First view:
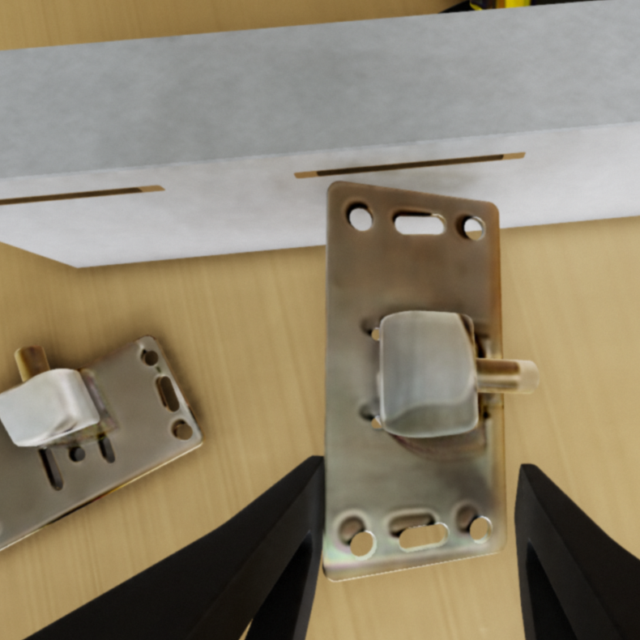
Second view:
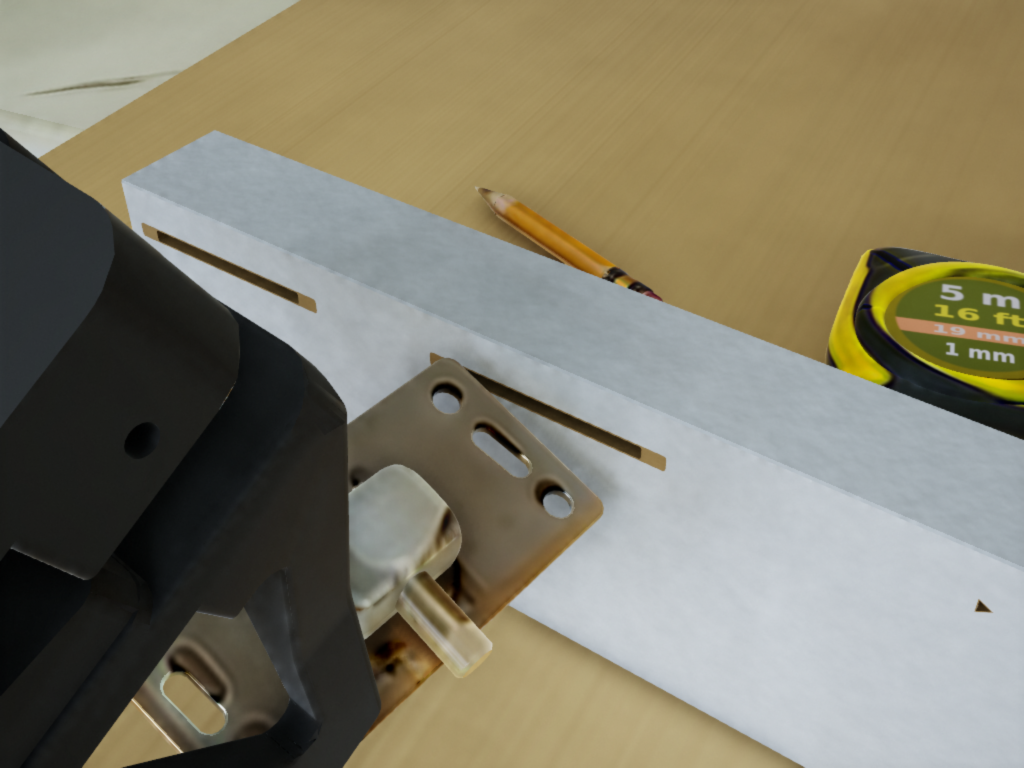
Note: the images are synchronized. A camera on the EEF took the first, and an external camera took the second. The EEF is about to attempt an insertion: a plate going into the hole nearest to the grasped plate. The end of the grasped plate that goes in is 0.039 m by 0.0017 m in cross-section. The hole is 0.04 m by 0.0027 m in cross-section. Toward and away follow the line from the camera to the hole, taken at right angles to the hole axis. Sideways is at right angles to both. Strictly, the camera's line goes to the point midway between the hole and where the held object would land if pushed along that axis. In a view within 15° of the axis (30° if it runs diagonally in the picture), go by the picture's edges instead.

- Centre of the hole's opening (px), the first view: (410, 165)
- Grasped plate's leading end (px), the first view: (416, 190)
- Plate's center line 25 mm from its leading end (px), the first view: (418, 307)
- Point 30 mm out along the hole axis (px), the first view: (423, 303)
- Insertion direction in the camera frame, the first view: [-0.10, -0.99, 0.11]
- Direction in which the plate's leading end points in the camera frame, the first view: [-0.01, -1.00, 0.09]
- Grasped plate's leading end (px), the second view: (526, 428)
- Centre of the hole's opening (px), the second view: (541, 408)
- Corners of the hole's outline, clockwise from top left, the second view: (450, 361), (641, 447), (640, 459), (450, 373)
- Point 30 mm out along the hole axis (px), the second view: (433, 509)
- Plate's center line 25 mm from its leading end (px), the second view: (425, 511)
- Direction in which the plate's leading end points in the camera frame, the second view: [0.65, -0.50, 0.57]
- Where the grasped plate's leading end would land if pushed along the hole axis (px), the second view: (545, 410)
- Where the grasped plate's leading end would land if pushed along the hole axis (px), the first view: (414, 165)

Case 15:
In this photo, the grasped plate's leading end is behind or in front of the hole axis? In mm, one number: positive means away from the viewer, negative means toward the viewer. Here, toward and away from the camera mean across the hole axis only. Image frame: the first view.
0.0

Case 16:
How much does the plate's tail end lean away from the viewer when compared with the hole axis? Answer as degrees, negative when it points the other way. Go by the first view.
+1

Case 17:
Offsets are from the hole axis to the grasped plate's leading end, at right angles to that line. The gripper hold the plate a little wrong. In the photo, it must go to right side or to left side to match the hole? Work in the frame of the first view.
Left side

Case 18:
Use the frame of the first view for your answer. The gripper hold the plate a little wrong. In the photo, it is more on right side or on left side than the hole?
Right side

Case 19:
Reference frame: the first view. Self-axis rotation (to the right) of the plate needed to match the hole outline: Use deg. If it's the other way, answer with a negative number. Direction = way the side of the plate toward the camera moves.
-22

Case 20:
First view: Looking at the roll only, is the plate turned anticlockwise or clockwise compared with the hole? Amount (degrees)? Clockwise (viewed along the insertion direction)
Clockwise, 22 degrees

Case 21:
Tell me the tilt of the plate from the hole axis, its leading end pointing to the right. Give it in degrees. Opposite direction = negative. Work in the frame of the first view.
+5

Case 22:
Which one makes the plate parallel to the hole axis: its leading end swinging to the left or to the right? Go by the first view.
Left

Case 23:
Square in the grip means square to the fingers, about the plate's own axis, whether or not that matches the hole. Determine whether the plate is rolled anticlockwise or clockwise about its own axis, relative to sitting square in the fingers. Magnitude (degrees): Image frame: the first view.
Clockwise, 23 degrees

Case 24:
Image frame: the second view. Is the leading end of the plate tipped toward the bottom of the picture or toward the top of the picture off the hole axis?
Down
